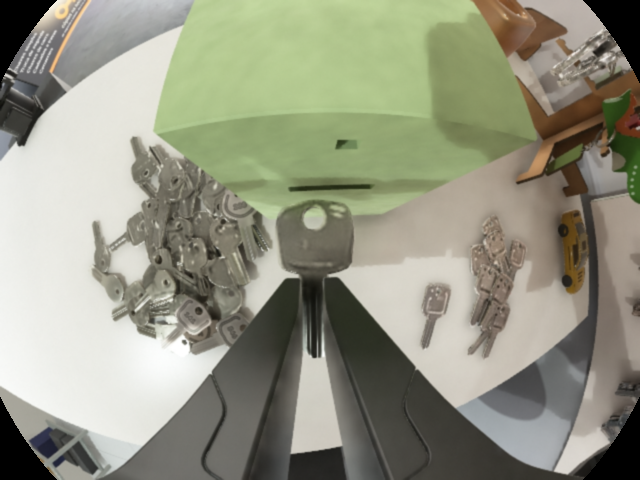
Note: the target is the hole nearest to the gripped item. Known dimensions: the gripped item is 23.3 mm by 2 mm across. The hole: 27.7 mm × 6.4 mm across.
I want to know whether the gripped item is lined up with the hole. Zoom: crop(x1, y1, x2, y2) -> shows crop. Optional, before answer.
crop(200, 150, 460, 410)
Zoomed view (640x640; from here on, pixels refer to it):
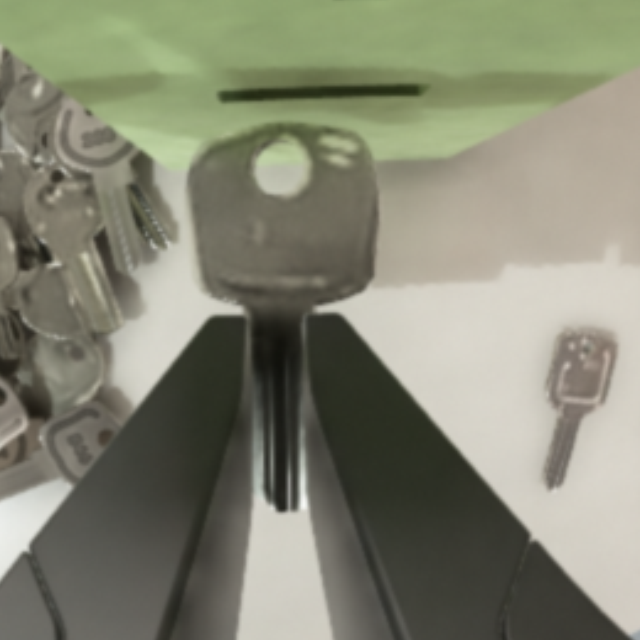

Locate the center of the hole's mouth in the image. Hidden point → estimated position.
(324, 92)

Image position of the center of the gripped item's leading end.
(278, 122)

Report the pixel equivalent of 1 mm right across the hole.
7.7

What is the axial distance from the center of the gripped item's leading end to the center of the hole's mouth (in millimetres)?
5 mm

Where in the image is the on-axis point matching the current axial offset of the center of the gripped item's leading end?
(326, 130)

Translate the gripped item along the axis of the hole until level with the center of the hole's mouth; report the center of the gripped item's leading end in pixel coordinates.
(276, 81)

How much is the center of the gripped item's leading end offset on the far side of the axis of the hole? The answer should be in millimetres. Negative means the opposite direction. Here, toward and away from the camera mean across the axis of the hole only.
-7

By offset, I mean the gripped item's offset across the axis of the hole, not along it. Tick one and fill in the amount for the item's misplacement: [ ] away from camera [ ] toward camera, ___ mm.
Toward camera, 7 mm

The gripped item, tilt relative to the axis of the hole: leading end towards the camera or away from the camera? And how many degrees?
away, 2°

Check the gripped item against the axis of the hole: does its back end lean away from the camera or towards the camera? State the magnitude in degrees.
towards, 2°

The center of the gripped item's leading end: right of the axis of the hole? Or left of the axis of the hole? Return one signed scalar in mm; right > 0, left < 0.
-6

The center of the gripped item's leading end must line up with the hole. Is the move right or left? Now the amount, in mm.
right, 6 mm

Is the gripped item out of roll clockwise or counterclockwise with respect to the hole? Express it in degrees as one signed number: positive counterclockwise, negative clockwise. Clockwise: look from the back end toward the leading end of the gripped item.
15

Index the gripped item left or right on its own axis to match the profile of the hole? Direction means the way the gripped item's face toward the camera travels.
right

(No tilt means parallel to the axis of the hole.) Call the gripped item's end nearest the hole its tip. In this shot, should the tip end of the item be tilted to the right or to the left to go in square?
It should be tilted to the left.
